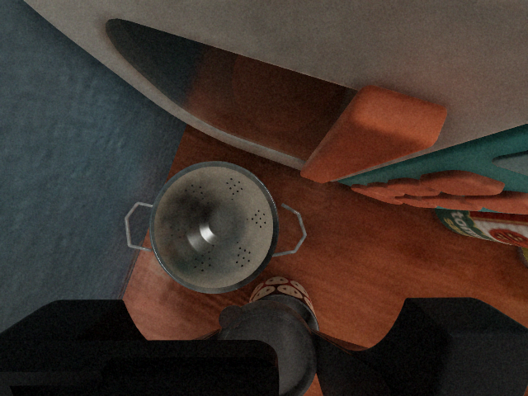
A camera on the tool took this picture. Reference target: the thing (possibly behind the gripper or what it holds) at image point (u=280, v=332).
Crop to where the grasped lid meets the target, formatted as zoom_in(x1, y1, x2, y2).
zoom_in(160, 186, 370, 396)
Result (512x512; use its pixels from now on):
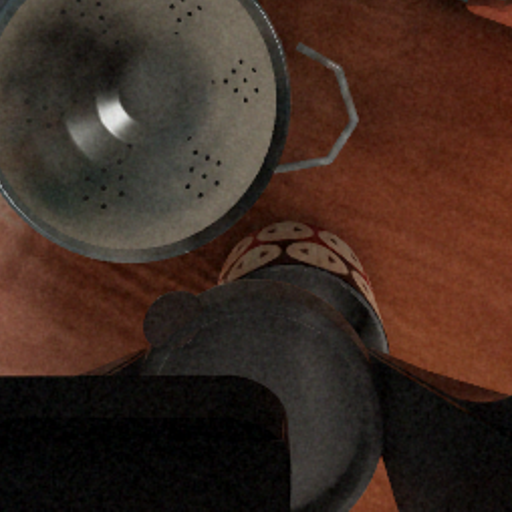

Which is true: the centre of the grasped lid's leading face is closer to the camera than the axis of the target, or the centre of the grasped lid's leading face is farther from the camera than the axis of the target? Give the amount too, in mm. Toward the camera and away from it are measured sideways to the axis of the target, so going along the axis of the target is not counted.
6 mm closer

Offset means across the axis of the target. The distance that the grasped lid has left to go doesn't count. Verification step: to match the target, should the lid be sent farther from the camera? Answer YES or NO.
YES
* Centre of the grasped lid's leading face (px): (257, 394)
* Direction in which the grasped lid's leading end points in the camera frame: [0.02, -0.02, 1.00]
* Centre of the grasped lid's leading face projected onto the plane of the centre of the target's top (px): (262, 335)
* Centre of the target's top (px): (294, 357)
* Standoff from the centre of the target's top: 22 mm

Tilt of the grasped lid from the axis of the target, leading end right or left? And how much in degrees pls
4° left

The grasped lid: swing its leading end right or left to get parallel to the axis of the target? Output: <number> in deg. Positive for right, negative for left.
4
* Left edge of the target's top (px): (201, 346)
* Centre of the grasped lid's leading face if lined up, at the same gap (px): (294, 420)
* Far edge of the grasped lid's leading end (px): (252, 509)
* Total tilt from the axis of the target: 4°
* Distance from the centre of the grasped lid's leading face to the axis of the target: 12 mm
